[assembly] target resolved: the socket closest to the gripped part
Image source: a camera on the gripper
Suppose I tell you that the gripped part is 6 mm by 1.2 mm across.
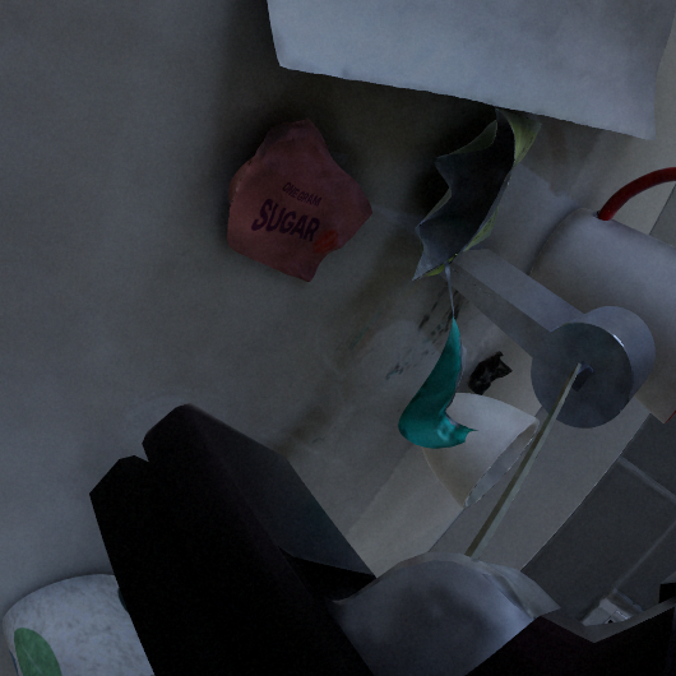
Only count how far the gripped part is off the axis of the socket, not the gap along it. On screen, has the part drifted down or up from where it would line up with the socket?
Up
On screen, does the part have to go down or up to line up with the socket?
Down
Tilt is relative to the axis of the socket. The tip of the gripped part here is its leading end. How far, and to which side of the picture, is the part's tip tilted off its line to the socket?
12° to the left
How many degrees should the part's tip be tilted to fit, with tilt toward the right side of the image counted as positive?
12°
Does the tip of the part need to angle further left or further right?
Further right
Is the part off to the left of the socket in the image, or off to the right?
It's off to the left.
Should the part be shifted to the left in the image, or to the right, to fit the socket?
It should be shifted to the right.
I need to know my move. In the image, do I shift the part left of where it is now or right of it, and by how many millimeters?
Right of it, 1.2 mm
